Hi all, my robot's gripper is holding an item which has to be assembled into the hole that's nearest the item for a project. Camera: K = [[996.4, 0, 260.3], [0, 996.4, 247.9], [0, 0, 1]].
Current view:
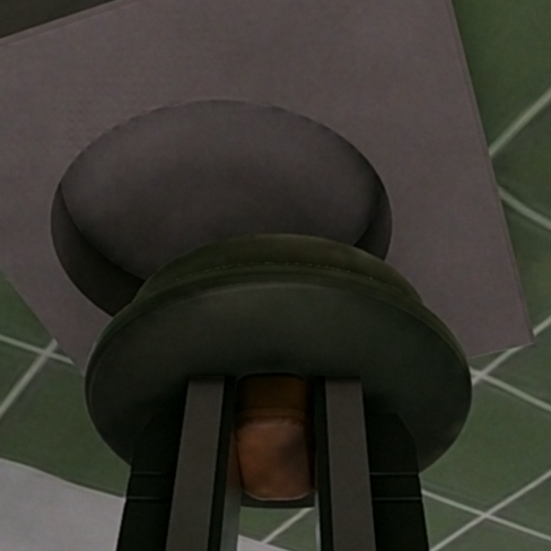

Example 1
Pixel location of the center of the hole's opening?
[222, 237]

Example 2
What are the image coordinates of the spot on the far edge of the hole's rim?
[226, 346]

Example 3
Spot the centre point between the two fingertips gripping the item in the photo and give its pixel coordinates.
[276, 452]

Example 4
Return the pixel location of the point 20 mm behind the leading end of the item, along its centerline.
[276, 444]

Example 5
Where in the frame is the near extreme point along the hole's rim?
[216, 99]

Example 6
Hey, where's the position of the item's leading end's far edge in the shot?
[276, 425]

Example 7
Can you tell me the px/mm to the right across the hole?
5.4

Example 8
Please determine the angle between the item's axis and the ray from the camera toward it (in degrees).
51°

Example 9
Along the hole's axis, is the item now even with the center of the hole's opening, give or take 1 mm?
no

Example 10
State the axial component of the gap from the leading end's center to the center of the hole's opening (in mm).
27.9 mm

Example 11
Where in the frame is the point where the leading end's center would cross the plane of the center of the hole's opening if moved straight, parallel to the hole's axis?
[273, 221]

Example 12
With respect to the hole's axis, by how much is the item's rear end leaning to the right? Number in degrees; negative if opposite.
-2

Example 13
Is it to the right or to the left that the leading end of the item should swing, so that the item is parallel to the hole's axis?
left

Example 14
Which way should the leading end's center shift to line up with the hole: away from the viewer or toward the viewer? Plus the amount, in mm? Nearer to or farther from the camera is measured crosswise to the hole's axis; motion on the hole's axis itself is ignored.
away, 4.0 mm

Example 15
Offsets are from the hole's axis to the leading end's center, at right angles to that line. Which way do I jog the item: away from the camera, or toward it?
away

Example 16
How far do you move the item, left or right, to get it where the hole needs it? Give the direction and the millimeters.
9.3 mm left

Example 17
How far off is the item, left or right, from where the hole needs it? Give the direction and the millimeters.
9.3 mm right

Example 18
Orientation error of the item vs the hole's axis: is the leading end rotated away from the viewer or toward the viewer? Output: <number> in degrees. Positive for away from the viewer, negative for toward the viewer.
-1
